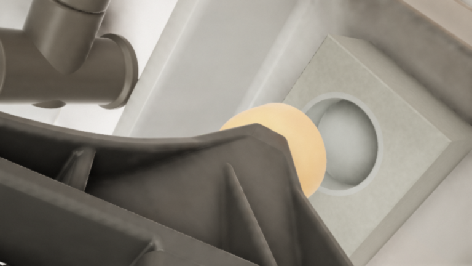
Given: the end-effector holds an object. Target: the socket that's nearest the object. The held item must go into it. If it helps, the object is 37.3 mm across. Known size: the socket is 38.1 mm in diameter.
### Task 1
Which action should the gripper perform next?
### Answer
Tilt the object's back end 11° up in the image and 4° away from the camera, pivoting on its leading end. Move the object 1 mm up in the image and 1 mm towards the camera. Then slide it straight in.
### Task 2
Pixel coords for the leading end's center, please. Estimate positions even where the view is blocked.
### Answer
(280, 152)
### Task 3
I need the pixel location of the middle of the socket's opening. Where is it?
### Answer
(334, 144)
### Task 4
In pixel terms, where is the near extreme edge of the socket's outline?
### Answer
(377, 139)
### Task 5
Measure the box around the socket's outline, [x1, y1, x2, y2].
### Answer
[295, 97, 377, 190]
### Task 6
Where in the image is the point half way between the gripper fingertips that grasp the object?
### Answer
(239, 163)
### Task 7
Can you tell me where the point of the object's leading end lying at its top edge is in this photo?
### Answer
(268, 102)
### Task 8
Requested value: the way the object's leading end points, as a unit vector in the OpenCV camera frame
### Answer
[0.56, -0.23, 0.80]
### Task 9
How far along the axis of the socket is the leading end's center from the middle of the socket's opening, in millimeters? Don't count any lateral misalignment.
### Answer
38 mm
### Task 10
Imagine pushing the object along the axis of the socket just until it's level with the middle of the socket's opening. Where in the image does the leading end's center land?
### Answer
(333, 146)
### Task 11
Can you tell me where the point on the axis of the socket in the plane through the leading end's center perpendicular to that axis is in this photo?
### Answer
(281, 150)
